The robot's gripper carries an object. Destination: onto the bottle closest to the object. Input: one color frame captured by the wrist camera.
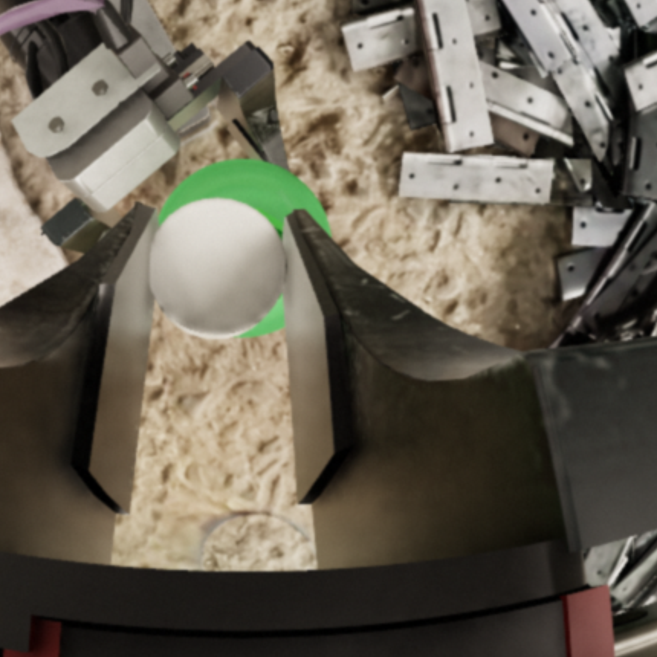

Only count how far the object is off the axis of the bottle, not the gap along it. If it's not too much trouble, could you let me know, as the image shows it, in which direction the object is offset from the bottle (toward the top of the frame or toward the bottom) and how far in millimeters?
Toward the bottom of the frame, 4.0 mm

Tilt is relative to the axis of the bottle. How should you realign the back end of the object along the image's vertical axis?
Tilt it down

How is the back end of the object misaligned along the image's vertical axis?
Tilted up

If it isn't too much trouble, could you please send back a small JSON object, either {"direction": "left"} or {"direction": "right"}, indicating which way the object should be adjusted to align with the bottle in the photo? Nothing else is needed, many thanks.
{"direction": "right"}

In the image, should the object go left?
No

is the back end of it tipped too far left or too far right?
right
